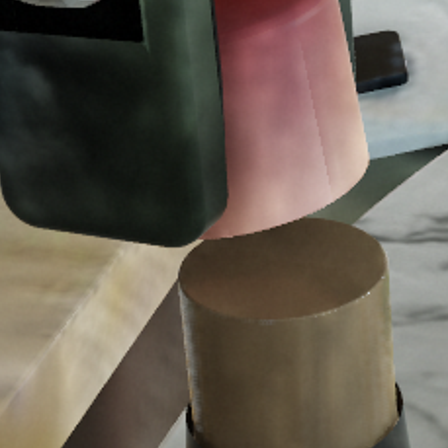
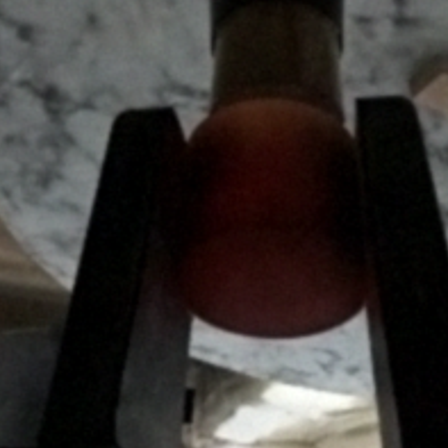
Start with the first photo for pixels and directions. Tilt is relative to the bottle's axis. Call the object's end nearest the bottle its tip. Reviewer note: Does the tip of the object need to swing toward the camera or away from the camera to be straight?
The tip needs to swing 4° away from the camera.

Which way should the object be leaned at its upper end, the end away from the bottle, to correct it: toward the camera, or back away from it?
Toward the camera

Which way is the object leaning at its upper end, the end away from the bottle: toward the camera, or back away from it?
Back away from it

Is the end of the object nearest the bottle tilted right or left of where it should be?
right

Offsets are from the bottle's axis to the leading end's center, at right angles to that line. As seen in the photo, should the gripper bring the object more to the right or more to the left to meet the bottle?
It should bring it more to the right.

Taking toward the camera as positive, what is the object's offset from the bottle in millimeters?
-1.2 mm

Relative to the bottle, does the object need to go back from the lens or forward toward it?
Forward toward the lens, 1.2 mm.
